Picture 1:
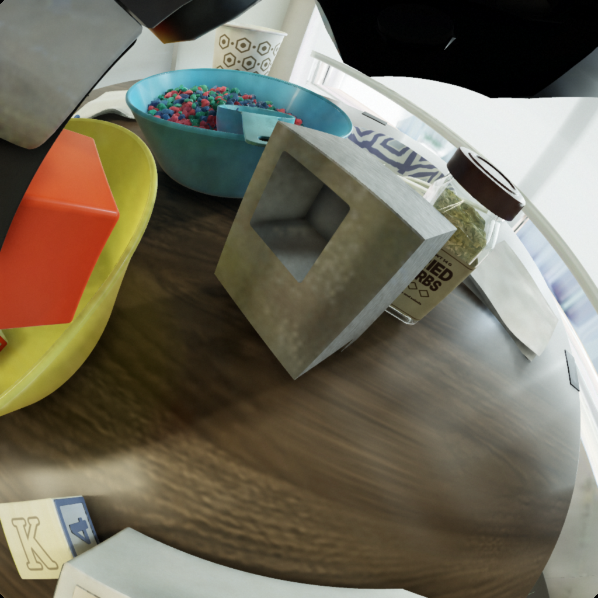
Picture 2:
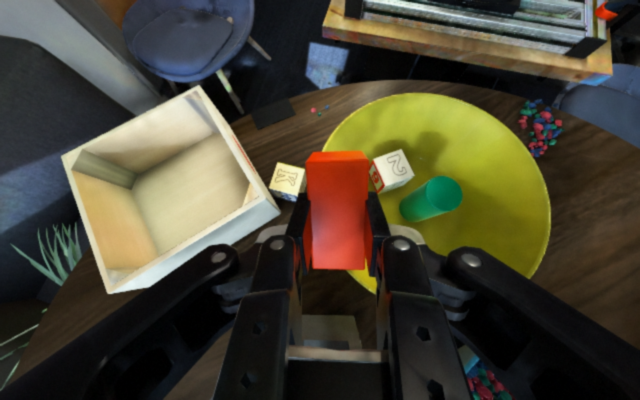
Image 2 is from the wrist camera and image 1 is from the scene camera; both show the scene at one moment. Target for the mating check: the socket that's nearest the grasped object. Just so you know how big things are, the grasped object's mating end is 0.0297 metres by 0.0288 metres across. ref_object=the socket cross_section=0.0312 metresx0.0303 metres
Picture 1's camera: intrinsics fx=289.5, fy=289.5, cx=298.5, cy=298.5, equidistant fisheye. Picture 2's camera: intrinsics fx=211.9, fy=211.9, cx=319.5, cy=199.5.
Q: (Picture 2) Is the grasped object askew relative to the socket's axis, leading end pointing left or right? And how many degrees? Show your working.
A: Leading end at [338, 254]
50 mm back along its center line: [337, 173]
If it were straight, that would be at [338, 172]
The difference has a component of 2.2 px left
At about 1.76 px/mm, that's 2.2 / 1.76 = 1.2 mm
Its back end leans asin(1.2 / 50) = 1° that way, so its leading end points right
So: Right, 1°
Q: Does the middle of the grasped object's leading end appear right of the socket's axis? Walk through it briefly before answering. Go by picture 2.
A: Leading end at [338, 254], socket at [325, 356]
Gap along the axis ≈ 60.1 mm
Pushed straight in, it lands at [338, 356]
Its miss has a component of 12.8 px right
Scale that way ≈ 1.68 px/mm
Offset = 12.8 / 1.68 = 7.6 mm
So: Yes
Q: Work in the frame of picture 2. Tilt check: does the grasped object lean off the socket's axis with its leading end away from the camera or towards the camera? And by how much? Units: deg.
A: Away, 23°
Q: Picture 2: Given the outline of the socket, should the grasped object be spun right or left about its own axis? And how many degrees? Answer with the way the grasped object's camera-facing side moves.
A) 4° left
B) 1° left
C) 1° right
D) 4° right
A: D
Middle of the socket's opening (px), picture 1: [291, 216]
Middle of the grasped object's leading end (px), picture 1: [77, 227]
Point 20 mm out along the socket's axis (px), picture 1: [240, 222]
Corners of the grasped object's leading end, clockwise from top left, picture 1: [95, 137], [124, 214], [73, 325], [51, 235]
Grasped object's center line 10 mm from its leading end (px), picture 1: [35, 221]
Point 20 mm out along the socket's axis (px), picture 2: [325, 321]
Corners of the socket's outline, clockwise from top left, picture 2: [302, 339], [348, 340], [354, 377], [296, 375]
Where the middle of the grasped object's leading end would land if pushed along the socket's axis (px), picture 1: [277, 201]
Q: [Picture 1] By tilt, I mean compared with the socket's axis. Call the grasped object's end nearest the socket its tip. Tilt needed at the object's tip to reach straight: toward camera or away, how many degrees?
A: Toward, 17°
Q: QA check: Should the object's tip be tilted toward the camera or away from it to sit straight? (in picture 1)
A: The tip should be tilted 17° toward the camera.
